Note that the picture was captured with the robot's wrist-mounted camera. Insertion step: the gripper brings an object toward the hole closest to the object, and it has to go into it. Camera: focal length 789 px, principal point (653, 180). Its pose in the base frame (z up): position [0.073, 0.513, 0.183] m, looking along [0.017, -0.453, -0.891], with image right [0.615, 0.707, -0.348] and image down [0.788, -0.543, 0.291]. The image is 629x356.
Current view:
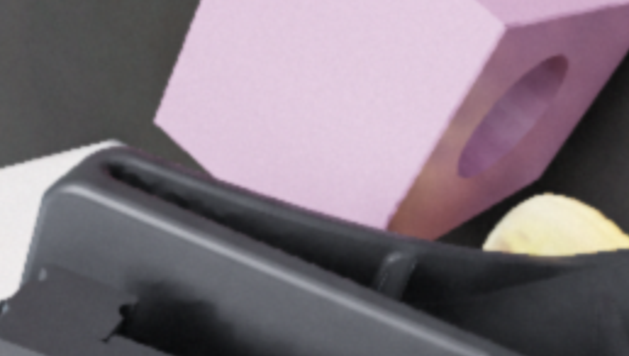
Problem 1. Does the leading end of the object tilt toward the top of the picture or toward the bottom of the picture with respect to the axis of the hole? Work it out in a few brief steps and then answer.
Leading end at (499, 224)
10 mm back along its center line: (532, 251)
If it were straight, that would be at (531, 252)
The difference has a component of 1.2 px toward the top of the picture
At about 4.32 px/mm, that's 1.2 / 4.32 = 0.3 mm
Its rear end leans asin(0.3 / 10) = 2° that way, so its leading end points toward the bottom of the picture
Answer: Down

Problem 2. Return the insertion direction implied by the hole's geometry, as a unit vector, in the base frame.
[-0.98, -0.22, 0.00]

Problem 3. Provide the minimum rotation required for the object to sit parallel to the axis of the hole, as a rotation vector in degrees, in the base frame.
[0, 0, -2]

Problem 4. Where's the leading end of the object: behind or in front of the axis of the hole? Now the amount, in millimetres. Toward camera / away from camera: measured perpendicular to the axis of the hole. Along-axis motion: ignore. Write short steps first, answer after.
Leading end at (499, 224), hole at (514, 117)
Gap along the axis ≈ 13.3 mm
Pushed straight in, it lands at (458, 188)
Its miss has a component of 6.1 px away from the viewer
Scale that way ≈ 1.13 px/mm
Offset = 6.1 / 1.13 = 5.4 mm
Answer: 5.4 mm behind

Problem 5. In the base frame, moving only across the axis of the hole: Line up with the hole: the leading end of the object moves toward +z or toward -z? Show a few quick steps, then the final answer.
Move toward the bottom of the picture ≈ -21.1 mm, along [0.19, -0.82, 0.55]
Move away from the viewer ≈ -5.4 mm, along [0.12, -0.53, -0.84]
z: -21.1 × 0.55 + -5.4 × -0.84 = -7.1 mm
Answer: -z
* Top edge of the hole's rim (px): (568, 58)
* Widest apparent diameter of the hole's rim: 160 px
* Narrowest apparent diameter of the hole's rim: 43 px
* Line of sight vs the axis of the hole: 75 deg
